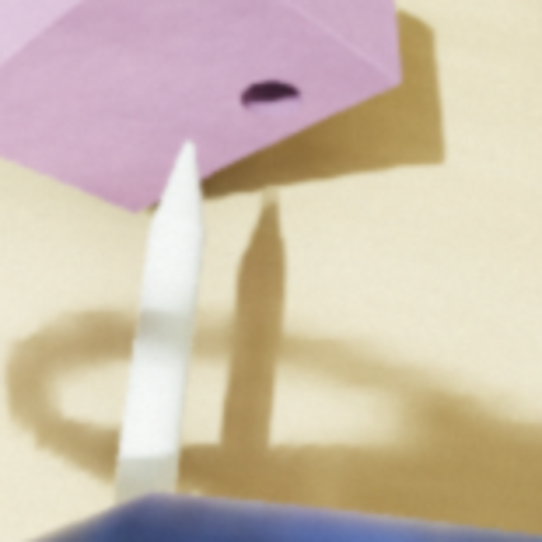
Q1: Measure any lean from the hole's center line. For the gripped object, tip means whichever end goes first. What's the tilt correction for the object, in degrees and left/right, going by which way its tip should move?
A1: 4.5° left
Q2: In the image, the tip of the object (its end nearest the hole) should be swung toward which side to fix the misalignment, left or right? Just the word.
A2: left
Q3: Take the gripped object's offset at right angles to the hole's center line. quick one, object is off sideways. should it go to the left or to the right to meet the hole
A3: to the right
